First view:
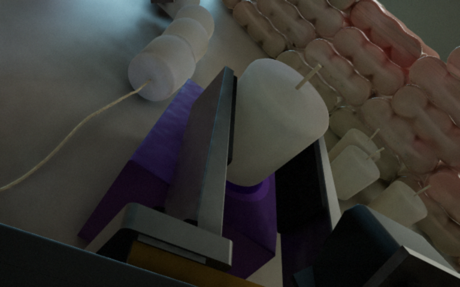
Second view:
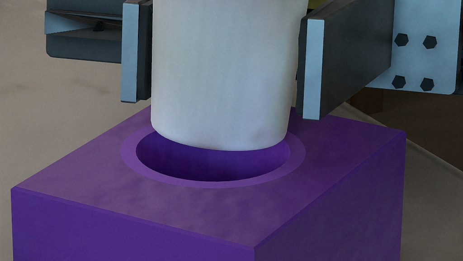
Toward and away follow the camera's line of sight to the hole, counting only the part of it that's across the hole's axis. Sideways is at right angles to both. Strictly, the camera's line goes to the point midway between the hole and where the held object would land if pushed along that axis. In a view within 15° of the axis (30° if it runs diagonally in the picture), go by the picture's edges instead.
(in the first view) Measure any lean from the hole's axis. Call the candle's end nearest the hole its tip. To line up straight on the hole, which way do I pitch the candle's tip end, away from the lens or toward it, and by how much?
Toward the lens, 8°

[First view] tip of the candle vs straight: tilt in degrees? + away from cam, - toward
+8°

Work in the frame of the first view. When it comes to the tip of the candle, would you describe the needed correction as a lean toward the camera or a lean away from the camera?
Toward

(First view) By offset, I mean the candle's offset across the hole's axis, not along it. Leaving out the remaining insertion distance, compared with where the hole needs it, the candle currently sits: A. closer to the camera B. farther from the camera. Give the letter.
A

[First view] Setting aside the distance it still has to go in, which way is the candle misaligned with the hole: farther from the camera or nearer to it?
Nearer
